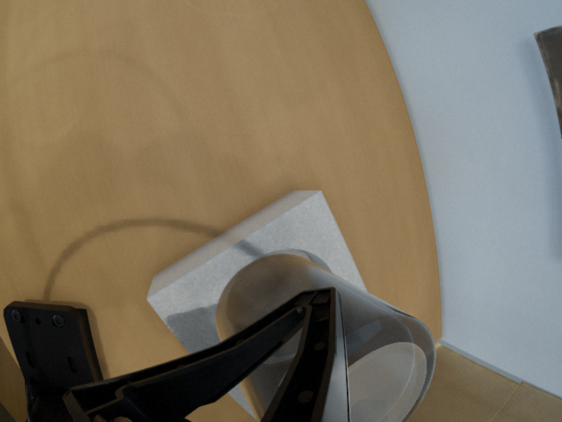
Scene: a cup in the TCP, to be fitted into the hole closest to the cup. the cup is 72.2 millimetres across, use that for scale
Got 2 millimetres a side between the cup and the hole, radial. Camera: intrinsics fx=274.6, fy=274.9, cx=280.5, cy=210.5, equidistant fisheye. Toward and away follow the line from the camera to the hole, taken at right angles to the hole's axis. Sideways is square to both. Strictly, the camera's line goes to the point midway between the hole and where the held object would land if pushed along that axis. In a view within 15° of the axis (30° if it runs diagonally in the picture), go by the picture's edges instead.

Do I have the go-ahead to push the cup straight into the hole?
Not yet. Move the cup 6.6 mm to the right and 8.7 mm away from the viewer. Then guide it straight in.
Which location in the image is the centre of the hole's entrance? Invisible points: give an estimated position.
[285, 306]
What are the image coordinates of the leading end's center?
[278, 315]
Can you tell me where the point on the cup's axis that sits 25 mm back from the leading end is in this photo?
[296, 334]
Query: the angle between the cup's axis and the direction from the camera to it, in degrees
32.2°
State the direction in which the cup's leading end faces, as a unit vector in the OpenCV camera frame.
[-0.36, -0.06, 0.93]
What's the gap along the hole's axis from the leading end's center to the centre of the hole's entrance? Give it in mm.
15.9 mm
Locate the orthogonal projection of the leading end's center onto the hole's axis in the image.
[295, 316]
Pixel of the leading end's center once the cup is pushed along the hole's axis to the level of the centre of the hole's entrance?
[270, 304]
